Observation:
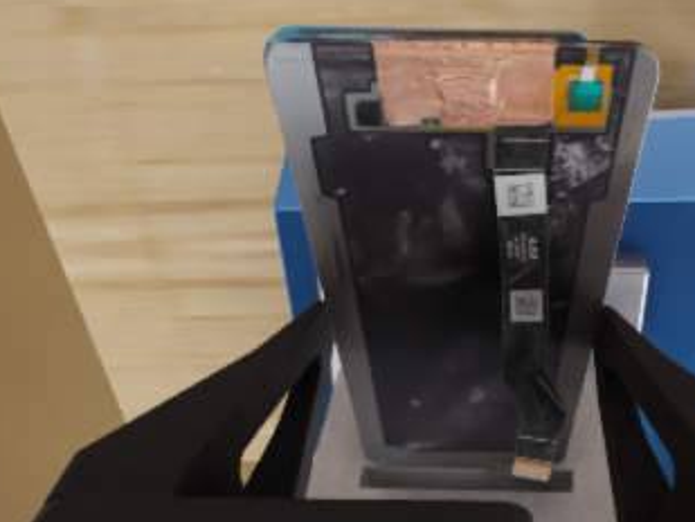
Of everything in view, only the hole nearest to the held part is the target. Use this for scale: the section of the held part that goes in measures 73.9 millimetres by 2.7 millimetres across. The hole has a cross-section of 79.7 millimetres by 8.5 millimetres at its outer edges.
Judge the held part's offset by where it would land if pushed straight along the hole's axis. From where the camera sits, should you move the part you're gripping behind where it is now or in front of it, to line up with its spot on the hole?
In front
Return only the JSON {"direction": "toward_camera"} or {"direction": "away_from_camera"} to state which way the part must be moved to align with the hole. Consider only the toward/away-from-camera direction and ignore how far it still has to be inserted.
{"direction": "toward_camera"}
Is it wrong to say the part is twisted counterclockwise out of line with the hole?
No
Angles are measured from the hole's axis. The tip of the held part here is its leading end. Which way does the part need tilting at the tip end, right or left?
Right
